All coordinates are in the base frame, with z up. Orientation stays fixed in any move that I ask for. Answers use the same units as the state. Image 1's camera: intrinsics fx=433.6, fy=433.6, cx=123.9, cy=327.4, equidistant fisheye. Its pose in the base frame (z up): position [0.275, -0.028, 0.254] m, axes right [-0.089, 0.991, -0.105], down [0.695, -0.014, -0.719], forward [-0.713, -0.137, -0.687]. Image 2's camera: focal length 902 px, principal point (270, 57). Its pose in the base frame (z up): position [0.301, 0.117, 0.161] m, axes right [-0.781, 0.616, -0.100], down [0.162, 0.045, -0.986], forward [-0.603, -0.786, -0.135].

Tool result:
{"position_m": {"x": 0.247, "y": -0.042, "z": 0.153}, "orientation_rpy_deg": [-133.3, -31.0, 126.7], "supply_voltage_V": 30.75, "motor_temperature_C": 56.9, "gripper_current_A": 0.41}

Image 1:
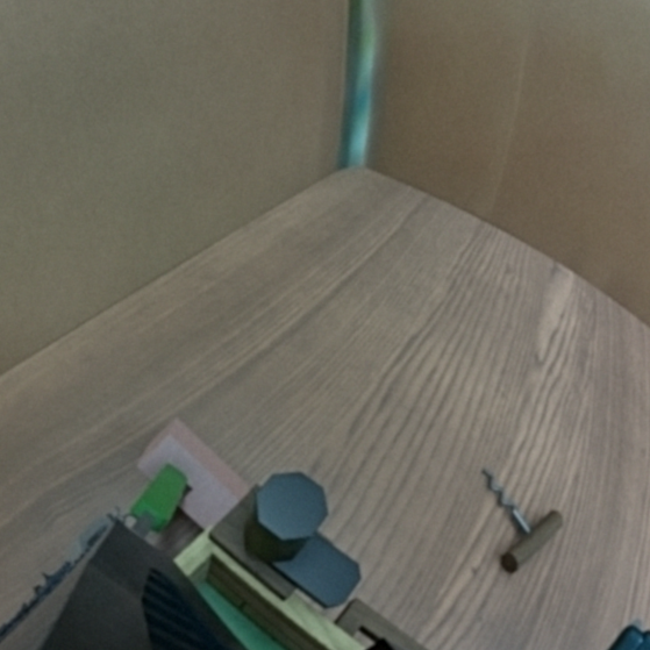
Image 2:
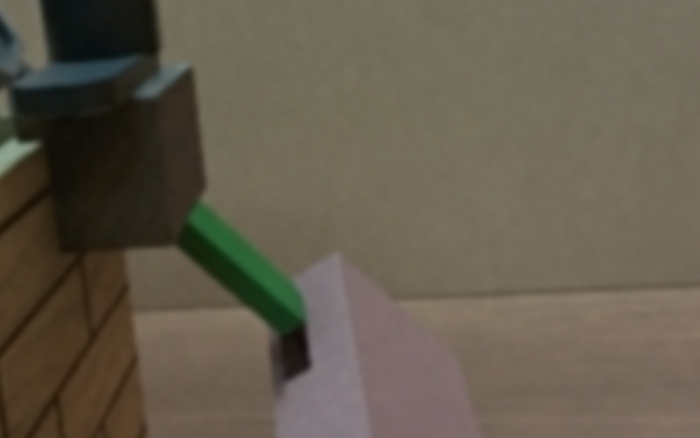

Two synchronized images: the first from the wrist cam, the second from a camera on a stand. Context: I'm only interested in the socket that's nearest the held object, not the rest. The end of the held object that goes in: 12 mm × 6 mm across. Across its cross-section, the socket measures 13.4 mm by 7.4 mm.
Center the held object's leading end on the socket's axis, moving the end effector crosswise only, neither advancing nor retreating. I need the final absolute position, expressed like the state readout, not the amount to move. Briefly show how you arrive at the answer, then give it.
Now at {"x": 0.247, "y": -0.042, "z": 0.153}
Move by {"x": 0.004, "y": 0.001, "z": -0.004}
x: 0.247 + 0.004 = 0.251
y: -0.042 + 0.001 = -0.041
z: 0.153 - 0.004 = 0.149
Answer: {"x": 0.251, "y": -0.041, "z": 0.149}
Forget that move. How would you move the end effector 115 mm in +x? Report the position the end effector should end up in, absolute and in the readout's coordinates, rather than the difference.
{"x": 0.362, "y": -0.042, "z": 0.153}
